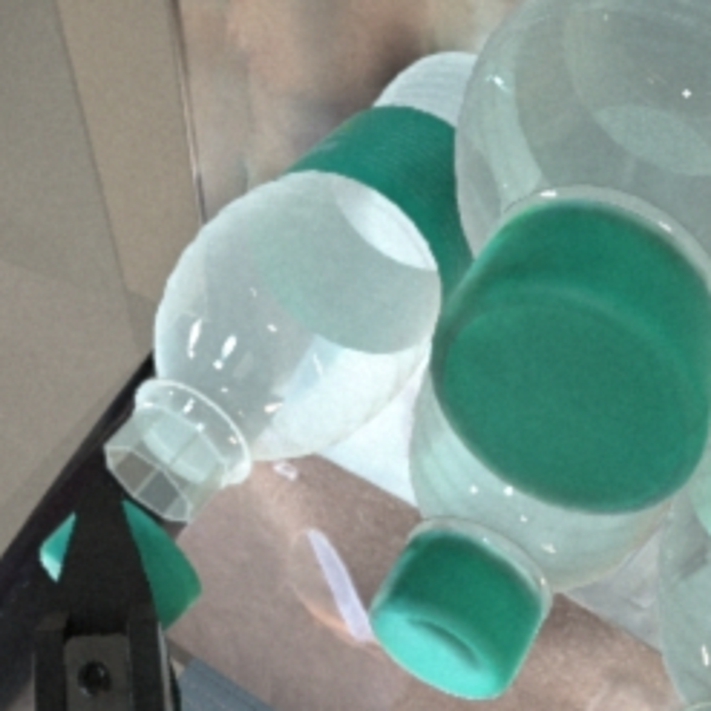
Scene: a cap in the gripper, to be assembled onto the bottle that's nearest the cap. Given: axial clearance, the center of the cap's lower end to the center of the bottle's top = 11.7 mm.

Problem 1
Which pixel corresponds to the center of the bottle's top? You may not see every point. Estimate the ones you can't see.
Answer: (147, 484)

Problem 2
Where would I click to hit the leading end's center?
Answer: (147, 544)

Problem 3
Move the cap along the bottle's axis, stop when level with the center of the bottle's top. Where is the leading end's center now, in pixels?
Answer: (181, 504)

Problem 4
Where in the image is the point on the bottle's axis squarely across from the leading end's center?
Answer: (114, 523)

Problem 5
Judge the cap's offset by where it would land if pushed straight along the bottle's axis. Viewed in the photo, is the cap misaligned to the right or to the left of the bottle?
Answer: Right

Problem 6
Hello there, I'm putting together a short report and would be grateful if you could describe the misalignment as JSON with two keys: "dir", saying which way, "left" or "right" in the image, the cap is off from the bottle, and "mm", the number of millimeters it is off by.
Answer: {"dir": "right", "mm": 8.3}

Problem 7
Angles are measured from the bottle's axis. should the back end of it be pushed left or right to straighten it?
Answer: right
